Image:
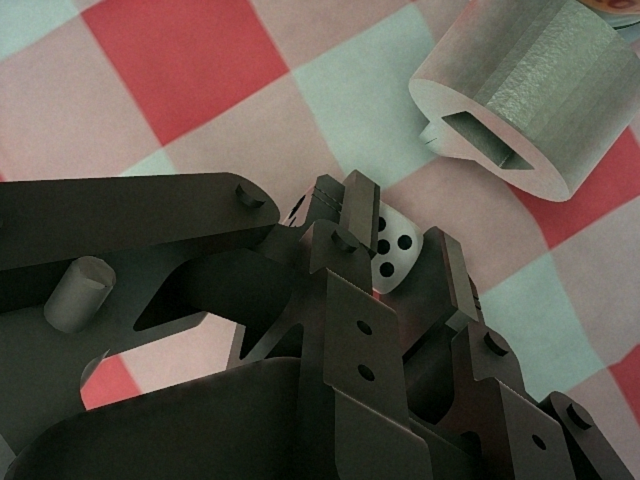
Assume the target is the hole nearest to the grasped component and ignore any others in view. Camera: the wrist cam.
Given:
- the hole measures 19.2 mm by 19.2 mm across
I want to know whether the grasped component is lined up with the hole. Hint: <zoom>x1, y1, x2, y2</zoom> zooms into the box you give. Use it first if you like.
<zoom>300, 0, 550, 250</zoom>
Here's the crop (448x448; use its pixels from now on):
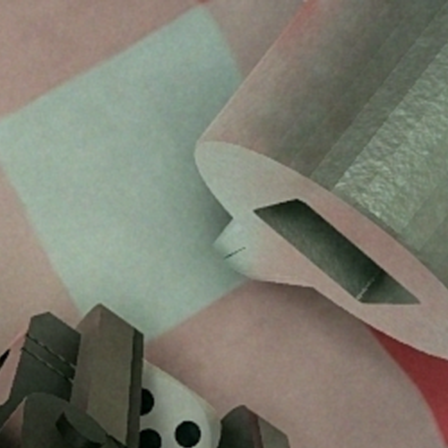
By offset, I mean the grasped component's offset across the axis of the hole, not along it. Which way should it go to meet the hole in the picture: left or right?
Right
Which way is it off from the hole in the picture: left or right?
Left
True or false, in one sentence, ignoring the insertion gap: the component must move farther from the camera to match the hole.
False, it must not move farther from the camera.
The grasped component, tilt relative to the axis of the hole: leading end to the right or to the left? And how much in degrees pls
Left, 4.7°
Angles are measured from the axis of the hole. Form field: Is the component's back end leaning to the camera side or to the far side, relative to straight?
The back end leans 3.3° to the camera side.
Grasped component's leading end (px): (166, 383)
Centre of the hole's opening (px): (332, 254)
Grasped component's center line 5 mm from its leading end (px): (146, 414)
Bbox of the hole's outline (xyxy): [250, 197, 424, 304]
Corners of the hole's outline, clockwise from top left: (250, 210), (299, 197), (424, 304), (361, 303)
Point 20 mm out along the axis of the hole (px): (231, 384)
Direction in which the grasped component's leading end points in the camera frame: [0.55, -0.83, 0.06]
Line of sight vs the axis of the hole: 76.0°
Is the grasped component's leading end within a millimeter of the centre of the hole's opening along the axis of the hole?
No
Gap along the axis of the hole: 23.6 mm
